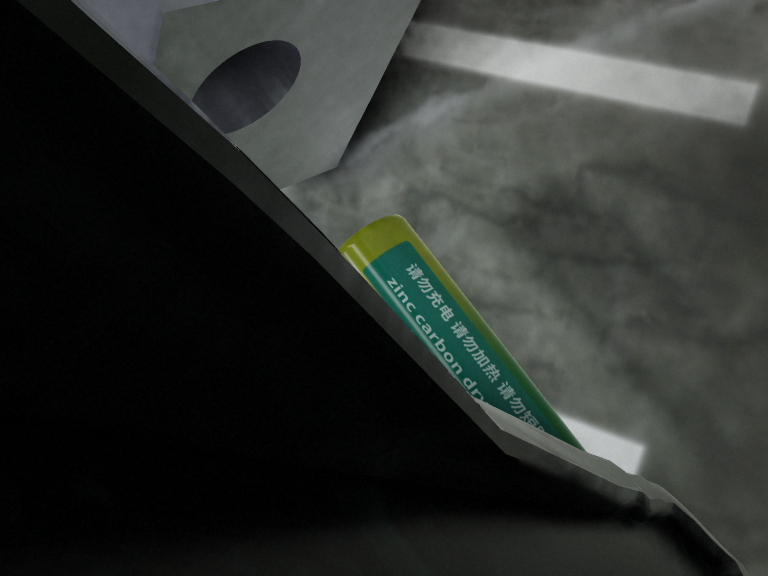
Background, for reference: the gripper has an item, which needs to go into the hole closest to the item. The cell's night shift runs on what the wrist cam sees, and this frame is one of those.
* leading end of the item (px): (363, 242)
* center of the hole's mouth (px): (246, 90)
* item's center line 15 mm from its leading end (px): (446, 351)
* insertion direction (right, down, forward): [-0.58, -0.78, 0.22]
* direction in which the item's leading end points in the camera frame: [-0.58, -0.77, 0.25]
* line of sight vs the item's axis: 72 degrees
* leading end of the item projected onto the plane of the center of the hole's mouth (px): (270, 117)
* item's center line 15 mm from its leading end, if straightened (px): (446, 352)
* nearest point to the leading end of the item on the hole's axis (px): (347, 226)
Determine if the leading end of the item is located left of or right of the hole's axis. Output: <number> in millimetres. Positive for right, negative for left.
0.3
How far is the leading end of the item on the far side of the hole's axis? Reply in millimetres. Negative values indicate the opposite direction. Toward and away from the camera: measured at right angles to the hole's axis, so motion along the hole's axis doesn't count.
8.0
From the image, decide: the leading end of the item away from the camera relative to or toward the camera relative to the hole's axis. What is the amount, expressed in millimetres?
away, 8.0 mm
